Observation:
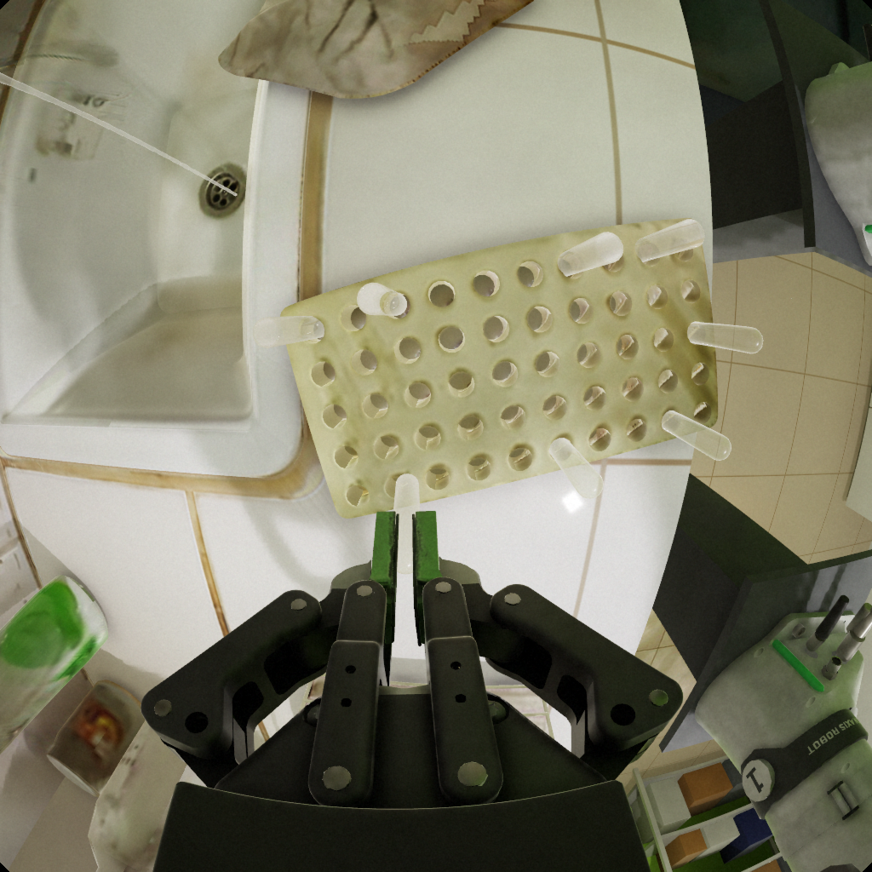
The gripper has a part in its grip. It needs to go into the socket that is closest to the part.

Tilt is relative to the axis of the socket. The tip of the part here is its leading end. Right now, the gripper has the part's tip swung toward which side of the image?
Left
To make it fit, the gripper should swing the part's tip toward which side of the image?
Right
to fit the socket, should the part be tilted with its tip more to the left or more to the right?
right
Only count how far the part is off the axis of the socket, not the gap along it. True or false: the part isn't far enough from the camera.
True
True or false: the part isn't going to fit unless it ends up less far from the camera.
False
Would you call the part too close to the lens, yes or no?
Yes
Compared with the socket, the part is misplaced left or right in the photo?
Right
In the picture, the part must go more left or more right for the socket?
More left
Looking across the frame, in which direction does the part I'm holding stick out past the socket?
To the right.
